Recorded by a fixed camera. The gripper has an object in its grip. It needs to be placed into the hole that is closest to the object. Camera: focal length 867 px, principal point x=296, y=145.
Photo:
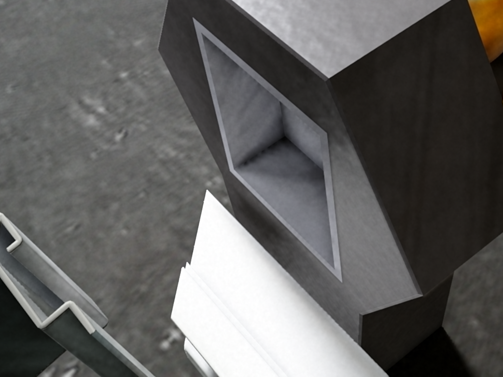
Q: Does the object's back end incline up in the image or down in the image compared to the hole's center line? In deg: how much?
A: Down, 7°

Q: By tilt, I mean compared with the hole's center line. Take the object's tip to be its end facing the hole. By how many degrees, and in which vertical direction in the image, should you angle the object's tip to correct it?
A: 7° down

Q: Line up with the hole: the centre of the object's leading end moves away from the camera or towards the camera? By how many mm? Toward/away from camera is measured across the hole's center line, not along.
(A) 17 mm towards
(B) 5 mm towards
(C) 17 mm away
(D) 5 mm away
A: A

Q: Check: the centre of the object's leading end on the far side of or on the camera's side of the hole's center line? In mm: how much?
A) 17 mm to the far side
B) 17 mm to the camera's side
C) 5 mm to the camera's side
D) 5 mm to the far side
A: A

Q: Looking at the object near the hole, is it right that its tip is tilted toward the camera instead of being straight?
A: Yes

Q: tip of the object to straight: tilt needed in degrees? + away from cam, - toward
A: +7°
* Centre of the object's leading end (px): x=92, y=310
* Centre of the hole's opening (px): x=270, y=155
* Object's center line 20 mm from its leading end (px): x=34, y=360
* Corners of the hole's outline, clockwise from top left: x=201, y=32, x=319, y=135, x=334, y=269, x=233, y=169
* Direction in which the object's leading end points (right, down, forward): [0.73, -0.64, 0.23]
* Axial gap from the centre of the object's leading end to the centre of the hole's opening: 63 mm
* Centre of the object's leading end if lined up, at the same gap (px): x=78, y=282
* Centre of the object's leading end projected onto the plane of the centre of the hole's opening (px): x=271, y=188
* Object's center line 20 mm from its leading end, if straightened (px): x=27, y=353
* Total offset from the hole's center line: 19 mm
